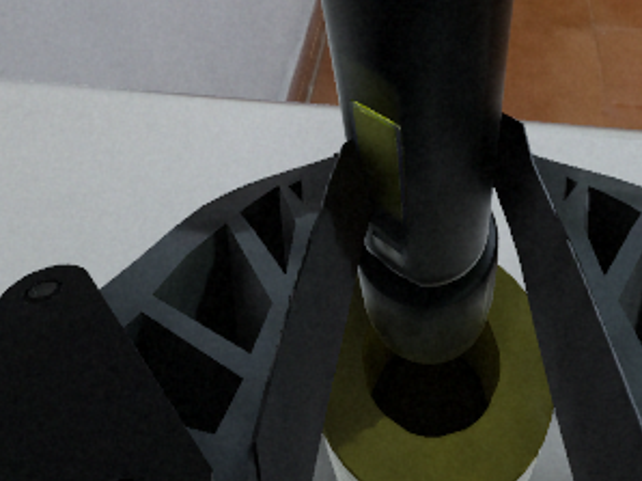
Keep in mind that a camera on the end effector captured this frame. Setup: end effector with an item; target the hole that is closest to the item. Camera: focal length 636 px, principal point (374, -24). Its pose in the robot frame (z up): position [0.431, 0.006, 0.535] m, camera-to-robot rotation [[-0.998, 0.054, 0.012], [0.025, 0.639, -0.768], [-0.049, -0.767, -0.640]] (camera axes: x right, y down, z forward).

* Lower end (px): (427, 296)
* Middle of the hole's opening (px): (430, 355)
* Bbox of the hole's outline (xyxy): [361, 285, 500, 437]
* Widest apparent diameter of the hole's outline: 153 px
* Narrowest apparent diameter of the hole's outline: 136 px
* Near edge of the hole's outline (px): (429, 437)
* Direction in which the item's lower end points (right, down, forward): [0.07, 0.73, 0.67]
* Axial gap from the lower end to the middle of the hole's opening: 5.9 mm
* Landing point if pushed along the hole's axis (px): (426, 306)
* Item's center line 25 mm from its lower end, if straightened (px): (427, 246)
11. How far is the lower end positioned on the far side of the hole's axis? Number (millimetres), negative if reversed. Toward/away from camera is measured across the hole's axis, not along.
11.2
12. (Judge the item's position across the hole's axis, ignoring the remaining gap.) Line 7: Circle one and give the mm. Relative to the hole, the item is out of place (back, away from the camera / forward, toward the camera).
Back, away from the camera, 11.2 mm
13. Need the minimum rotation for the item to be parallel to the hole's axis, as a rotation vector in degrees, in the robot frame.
[3, -1, 0]
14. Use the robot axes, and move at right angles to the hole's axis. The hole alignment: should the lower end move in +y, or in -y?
+y
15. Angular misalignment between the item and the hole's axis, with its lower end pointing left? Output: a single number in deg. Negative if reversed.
-1
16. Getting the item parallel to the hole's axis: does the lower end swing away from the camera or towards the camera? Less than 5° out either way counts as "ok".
ok
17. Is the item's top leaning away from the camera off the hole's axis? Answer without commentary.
No
